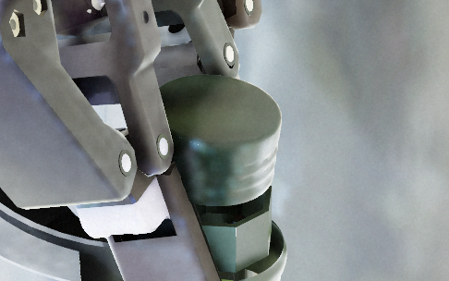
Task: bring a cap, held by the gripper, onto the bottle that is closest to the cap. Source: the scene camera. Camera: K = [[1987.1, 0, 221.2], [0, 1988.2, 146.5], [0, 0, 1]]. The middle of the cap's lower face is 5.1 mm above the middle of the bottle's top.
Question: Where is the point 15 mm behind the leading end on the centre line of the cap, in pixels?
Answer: [214, 115]

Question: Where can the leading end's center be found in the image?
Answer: [208, 168]

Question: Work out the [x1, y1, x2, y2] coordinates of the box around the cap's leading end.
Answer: [142, 132, 273, 206]

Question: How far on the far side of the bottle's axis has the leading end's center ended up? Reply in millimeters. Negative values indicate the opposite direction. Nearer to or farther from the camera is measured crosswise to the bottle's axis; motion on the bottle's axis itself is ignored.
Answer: 4

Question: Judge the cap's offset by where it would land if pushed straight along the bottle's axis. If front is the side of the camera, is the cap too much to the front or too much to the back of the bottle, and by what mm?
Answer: Too much to the back, 4 mm.

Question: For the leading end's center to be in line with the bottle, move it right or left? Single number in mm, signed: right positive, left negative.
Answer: 3

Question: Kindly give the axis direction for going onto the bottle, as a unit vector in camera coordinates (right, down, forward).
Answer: [0.00, 0.82, 0.57]

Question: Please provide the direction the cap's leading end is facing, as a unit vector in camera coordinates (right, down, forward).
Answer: [-0.11, 0.83, 0.55]

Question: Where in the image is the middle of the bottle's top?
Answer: [219, 195]

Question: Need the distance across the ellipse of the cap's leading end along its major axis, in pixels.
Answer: 131 px

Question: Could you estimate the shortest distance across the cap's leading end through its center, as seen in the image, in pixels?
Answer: 73 px

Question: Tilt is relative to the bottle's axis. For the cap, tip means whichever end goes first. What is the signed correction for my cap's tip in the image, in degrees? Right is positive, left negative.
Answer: 6°

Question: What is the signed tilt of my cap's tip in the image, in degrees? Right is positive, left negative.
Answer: -6°

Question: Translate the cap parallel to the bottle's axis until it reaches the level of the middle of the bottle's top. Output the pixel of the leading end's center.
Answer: [208, 185]
